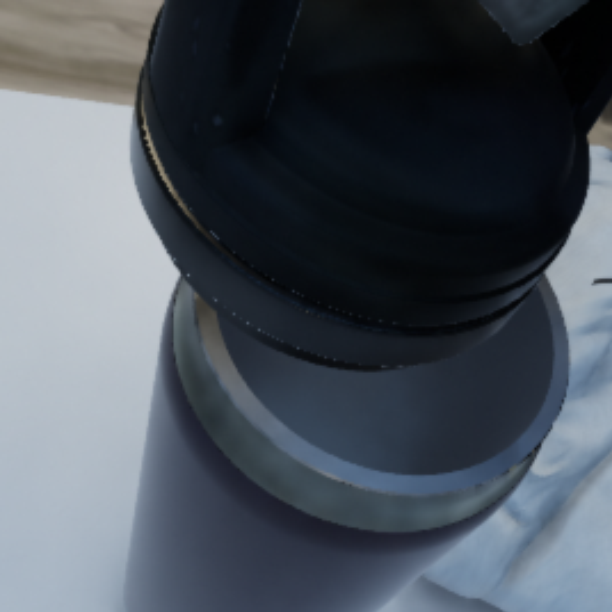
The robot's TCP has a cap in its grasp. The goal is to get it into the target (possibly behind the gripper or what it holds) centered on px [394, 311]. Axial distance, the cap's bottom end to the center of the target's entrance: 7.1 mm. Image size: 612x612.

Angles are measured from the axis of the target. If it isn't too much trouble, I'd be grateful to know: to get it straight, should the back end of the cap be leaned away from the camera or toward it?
Toward
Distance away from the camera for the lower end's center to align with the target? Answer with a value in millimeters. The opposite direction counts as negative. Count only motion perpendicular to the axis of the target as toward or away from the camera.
-8.8
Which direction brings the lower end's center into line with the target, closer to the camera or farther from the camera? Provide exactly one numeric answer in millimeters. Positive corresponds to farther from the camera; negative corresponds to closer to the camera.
-8.8
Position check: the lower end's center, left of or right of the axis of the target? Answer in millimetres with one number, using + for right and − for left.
-18.7
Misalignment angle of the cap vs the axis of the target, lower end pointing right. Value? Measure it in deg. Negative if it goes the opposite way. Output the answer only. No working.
-2
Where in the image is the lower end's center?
[334, 214]
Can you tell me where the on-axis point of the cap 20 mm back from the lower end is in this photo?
[369, 139]
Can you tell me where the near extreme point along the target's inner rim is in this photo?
[331, 456]
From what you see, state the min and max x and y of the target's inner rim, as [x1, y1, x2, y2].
[214, 169, 554, 476]
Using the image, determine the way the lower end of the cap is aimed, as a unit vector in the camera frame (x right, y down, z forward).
[-0.37, 0.42, 0.83]
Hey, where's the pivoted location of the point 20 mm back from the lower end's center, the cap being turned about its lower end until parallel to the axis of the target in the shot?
[363, 140]
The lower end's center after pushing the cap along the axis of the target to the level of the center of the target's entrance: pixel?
[325, 237]
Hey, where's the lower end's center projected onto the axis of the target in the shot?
[406, 291]
